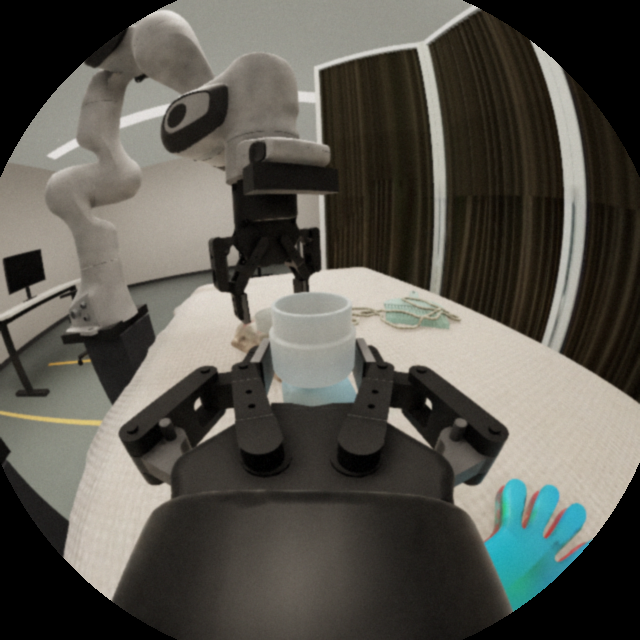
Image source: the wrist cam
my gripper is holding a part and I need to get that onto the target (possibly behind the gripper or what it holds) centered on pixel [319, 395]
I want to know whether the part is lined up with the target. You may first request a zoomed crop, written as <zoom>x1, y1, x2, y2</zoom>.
<zoom>210, 280, 440, 510</zoom>
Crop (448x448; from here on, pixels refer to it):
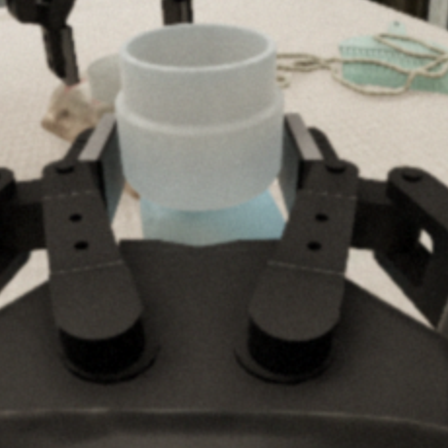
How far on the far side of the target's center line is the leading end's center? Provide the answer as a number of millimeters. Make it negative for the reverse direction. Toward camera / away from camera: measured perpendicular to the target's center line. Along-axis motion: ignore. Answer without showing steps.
-3.2
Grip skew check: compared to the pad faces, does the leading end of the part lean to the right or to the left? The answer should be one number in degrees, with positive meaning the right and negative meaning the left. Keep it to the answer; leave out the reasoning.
1.5
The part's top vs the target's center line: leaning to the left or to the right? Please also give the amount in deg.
right, 1.2 degrees
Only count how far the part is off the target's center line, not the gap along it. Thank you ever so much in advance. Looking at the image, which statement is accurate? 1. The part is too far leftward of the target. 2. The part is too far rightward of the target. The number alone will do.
1
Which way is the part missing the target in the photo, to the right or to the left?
It's missing it to the left.
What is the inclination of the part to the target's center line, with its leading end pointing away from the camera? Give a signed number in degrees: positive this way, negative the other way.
-0.7
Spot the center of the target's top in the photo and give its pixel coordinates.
(213, 224)
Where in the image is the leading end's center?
(202, 165)
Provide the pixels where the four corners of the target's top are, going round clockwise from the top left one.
(139, 194), (263, 177), (303, 257), (148, 283)
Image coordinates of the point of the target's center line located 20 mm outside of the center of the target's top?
(211, 179)
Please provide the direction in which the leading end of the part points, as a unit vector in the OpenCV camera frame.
[0.02, 0.93, 0.36]
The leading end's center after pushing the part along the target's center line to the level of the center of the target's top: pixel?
(206, 230)
